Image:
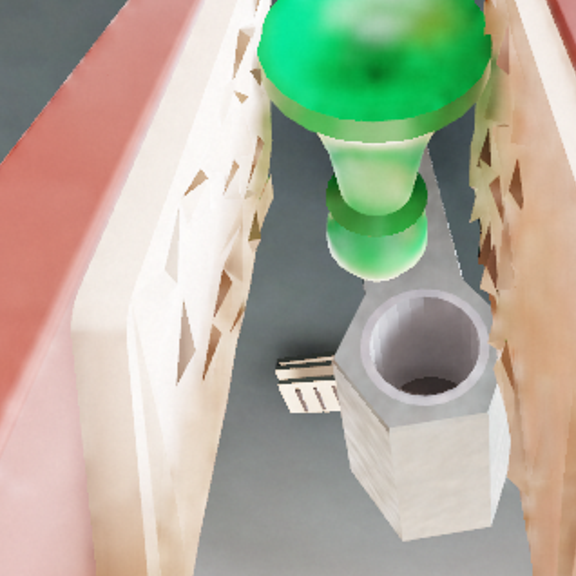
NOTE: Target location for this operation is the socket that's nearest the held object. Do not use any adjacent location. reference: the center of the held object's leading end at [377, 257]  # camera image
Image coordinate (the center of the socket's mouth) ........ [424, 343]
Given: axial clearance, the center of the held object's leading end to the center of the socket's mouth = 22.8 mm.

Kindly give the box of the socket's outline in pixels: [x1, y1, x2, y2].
[369, 296, 480, 396]

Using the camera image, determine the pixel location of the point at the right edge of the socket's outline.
[479, 338]

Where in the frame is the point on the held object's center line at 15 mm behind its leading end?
[375, 143]

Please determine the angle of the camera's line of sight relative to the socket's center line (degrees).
34

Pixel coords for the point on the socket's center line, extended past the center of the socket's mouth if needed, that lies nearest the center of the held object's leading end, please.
[412, 198]

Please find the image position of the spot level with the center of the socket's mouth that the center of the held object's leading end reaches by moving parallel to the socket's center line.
[394, 403]

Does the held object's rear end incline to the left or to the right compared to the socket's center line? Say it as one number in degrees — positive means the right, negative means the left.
+4

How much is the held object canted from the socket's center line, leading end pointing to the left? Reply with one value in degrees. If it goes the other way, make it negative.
+4

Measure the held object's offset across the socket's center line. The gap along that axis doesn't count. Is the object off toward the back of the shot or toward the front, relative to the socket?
Toward the front

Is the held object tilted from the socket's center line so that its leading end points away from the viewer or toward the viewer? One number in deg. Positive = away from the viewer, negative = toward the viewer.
+4
